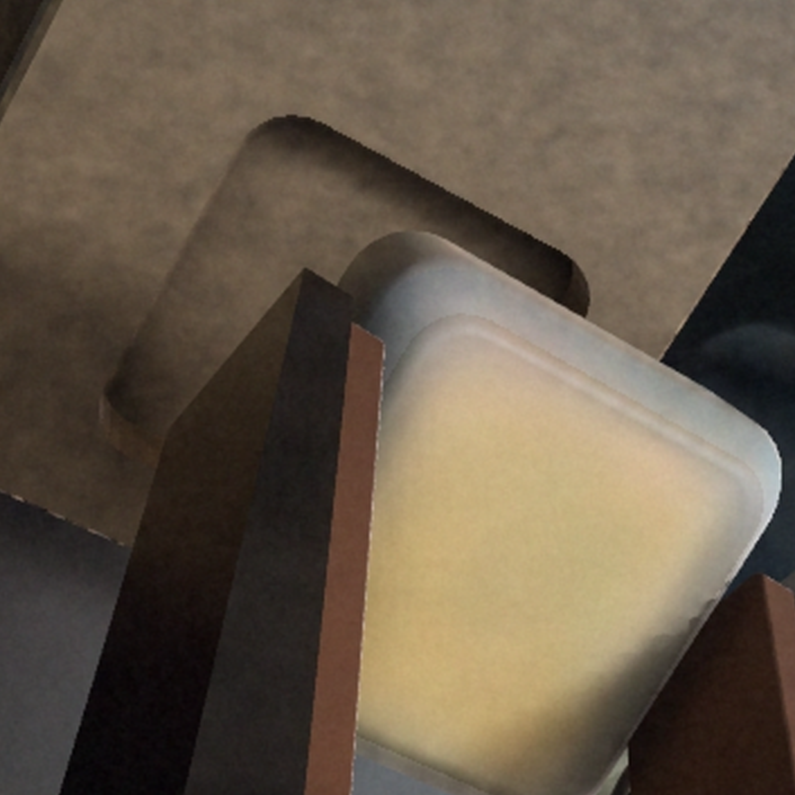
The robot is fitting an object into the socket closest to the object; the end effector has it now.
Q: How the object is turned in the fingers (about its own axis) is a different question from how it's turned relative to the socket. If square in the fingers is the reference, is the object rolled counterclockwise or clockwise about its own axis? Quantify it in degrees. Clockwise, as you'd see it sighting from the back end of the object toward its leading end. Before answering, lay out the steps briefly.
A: Across its leading end, its midline runs from (342, 705) to (578, 313)
Square in the fingers, that would run from (333, 701) to (587, 318)
So it's rolled about 3° counterclockwise
So: Counterclockwise, 3 degrees

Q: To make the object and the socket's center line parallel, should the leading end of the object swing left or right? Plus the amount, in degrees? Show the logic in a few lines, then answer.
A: Leading end at (458, 513)
10 mm back along its center line: (495, 560)
If it were straight, that would be at (478, 577)
The difference has a component of 20.1 px right
At about 14.62 px/mm, that's 20.1 / 14.62 = 1.4 mm
Its back end leans asin(1.4 / 10) = 8° that way, so its leading end points left
So: Right, 8 degrees

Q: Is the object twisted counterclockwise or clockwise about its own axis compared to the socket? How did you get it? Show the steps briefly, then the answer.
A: Across its leading end, its midline runs from (342, 705) to (578, 313)
Matched to the socket, that would run from (349, 709) to (571, 309)
So it's rolled about 2° clockwise
So: Clockwise

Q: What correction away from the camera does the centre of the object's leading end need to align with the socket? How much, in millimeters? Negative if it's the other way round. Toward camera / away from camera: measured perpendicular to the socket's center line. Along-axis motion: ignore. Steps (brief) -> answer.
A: Leading end at (458, 513), socket at (346, 356)
Gap along the axis ≈ 35.9 mm
Pushed straight in, it lands at (402, 338)
Its miss has a component of 2.3 px towards the camera
Scale that way ≈ 10.33 px/mm
Offset = 2.3 / 10.33 = 0.2 mm
So: 0.2

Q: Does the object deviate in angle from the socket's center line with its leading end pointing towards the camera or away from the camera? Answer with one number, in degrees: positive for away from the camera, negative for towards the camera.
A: 5

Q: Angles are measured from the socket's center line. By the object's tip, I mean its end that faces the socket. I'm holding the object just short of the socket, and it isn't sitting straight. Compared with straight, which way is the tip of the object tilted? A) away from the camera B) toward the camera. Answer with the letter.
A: A

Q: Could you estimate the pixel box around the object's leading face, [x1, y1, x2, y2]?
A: [140, 199, 756, 789]

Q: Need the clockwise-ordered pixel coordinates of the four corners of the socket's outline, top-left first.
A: (268, 91), (611, 279), (415, 588), (78, 434)

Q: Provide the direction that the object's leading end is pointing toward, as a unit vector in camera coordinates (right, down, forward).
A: [-0.27, -0.31, 0.91]

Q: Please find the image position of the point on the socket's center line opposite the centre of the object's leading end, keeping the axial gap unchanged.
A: (389, 535)

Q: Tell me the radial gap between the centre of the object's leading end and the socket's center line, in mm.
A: 5.3 mm
